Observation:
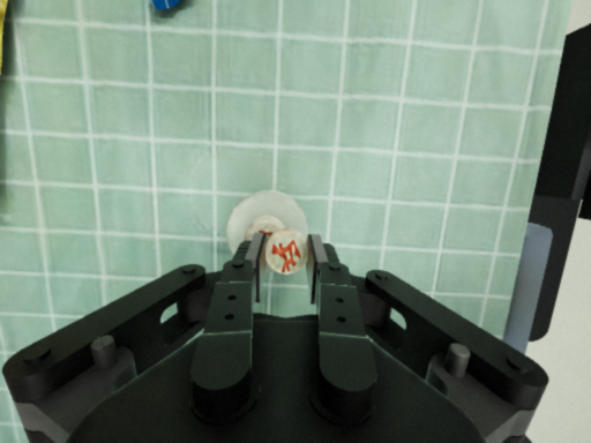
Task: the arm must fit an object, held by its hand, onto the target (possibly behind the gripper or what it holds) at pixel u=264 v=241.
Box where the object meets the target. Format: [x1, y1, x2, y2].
[190, 160, 350, 320]
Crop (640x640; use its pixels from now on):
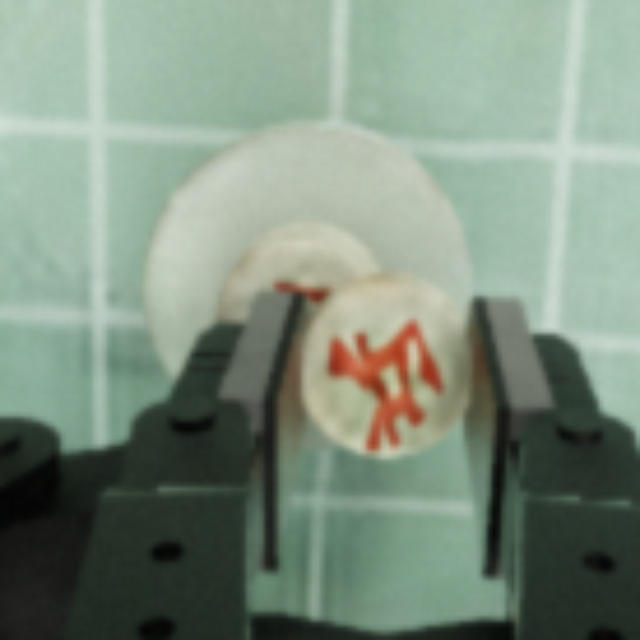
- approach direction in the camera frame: [0.00, -0.19, 0.98]
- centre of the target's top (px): (298, 324)
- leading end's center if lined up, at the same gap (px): (296, 329)
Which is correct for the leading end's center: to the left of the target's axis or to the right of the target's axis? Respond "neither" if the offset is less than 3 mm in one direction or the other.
right
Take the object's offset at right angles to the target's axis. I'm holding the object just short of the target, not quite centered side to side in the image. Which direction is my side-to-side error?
Rightward.
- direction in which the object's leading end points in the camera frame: [-0.03, -0.16, 0.99]
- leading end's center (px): (387, 354)
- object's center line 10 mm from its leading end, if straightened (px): (385, 375)
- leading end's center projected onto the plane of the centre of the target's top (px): (387, 349)
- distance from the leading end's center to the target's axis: 14 mm
